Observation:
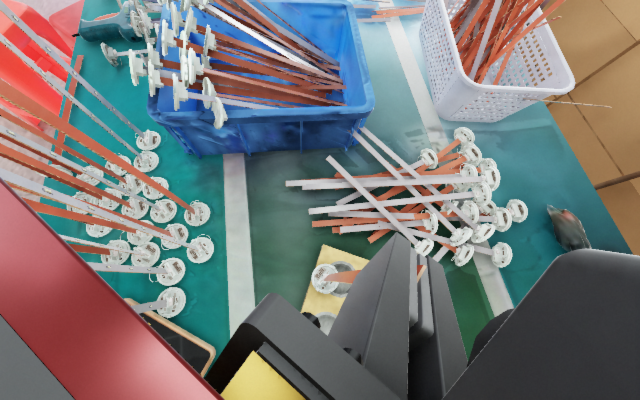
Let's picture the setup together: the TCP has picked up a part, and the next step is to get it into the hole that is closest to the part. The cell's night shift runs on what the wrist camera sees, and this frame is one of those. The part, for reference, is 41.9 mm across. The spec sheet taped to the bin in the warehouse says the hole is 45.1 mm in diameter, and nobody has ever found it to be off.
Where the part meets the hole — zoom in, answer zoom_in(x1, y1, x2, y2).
zoom_in(250, 200, 370, 320)
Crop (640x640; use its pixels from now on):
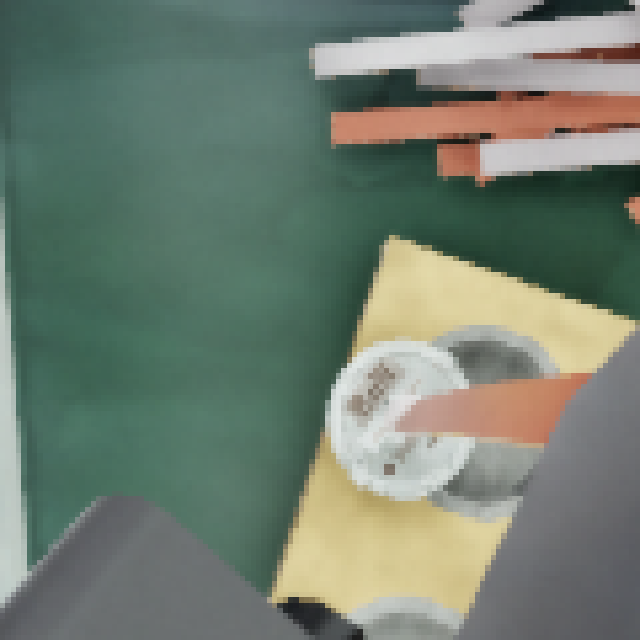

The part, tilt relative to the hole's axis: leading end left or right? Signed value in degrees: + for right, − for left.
1.0

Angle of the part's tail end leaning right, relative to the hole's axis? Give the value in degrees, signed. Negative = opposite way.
-1.0

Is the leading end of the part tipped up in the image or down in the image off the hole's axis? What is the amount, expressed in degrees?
up, 0.5°

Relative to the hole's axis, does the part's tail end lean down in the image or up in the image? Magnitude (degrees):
down, 0.5°
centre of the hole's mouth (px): (484, 419)
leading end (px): (401, 417)
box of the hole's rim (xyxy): [406, 339, 560, 505]
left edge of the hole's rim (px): (405, 419)
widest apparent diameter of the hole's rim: 167 px
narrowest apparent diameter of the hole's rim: 152 px
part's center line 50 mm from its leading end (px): (418, 418)
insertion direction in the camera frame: [-0.08, 0.32, 0.94]
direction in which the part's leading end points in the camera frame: [-0.06, 0.32, 0.95]
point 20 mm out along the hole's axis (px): (496, 420)

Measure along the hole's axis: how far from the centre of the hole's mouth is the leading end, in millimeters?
Unclear when looking along the axis: roughly 0 to 30 mm. A side view would settle it.
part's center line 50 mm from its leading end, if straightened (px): (422, 417)
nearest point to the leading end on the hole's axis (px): (488, 420)
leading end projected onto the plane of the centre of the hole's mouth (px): (399, 417)
